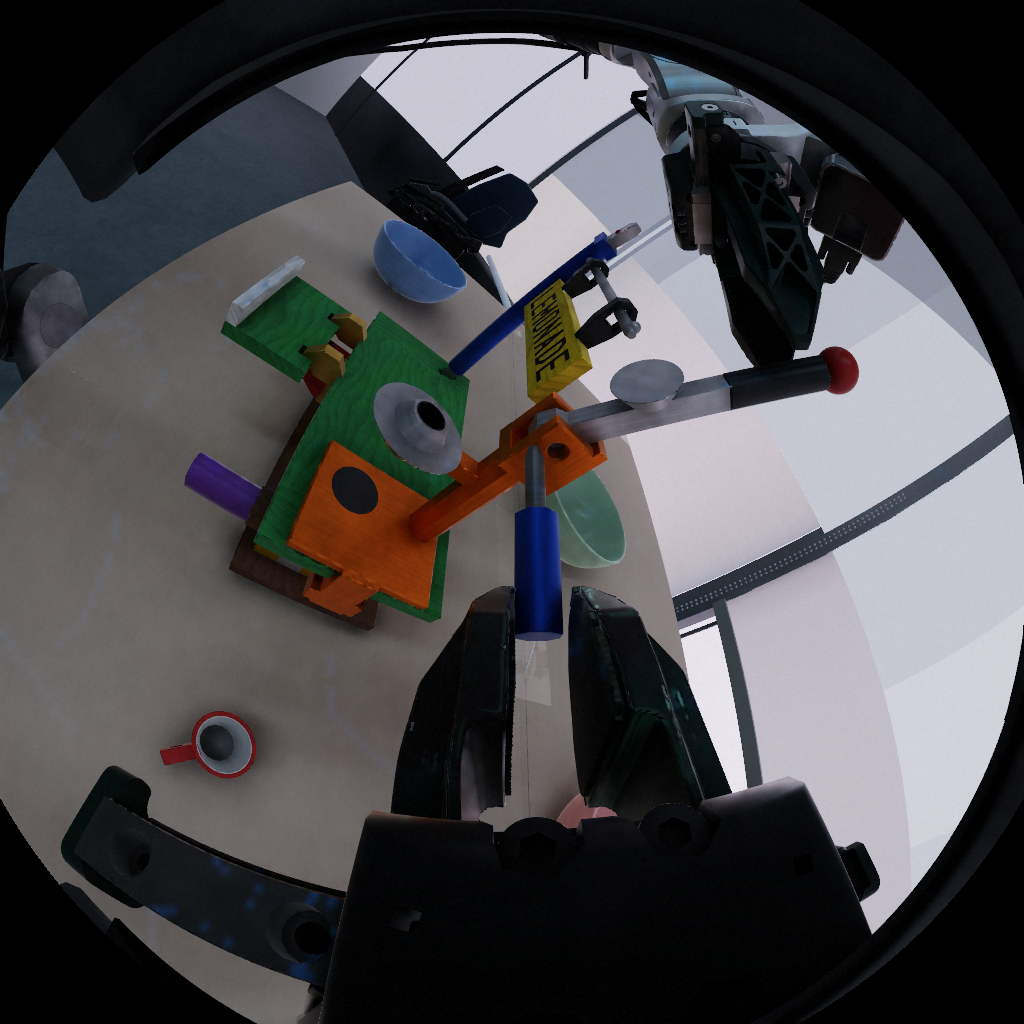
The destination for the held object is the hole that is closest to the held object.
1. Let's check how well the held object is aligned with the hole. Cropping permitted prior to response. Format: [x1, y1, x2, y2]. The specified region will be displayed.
[430, 410, 580, 560]
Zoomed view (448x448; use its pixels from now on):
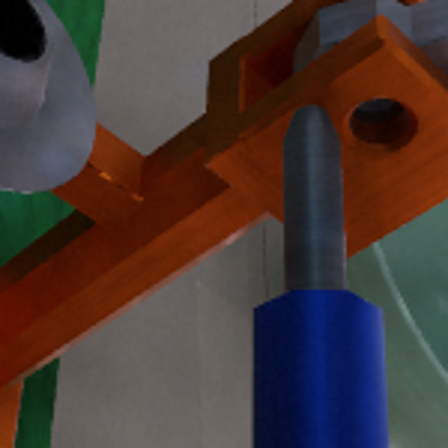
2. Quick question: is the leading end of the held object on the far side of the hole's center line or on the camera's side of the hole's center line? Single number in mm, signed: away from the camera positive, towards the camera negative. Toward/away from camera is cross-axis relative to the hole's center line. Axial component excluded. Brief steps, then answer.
Leading end at (310, 114), hole at (380, 125)
Gap along the axis ≈ 0.9 mm
Pushed straight in, it lands at (310, 108)
Its miss has a component of 22.0 px towards the camera
Scale that way ≈ 6.96 px/mm
Offset = 22.0 / 6.96 = 3.2 mm
Answer: -3.2
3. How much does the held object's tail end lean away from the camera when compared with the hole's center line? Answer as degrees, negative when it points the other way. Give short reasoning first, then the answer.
Leading end at (310, 114)
30 mm back along its center line: (317, 373)
If it were straight, that would be at (319, 341)
The difference has a component of 35.5 px away from the camera
At about 6.6 px/mm, that's 35.5 / 6.6 = 5.4 mm
Its tail end leans asin(5.4 / 30) = 10° that way, so its leading end points towards the camera
Answer: 10
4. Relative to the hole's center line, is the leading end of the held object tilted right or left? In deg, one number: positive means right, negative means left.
1
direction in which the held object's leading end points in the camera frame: [0.01, -0.88, 0.48]
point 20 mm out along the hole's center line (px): (393, 266)
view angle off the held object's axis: 52 degrees
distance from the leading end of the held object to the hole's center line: 7.9 mm
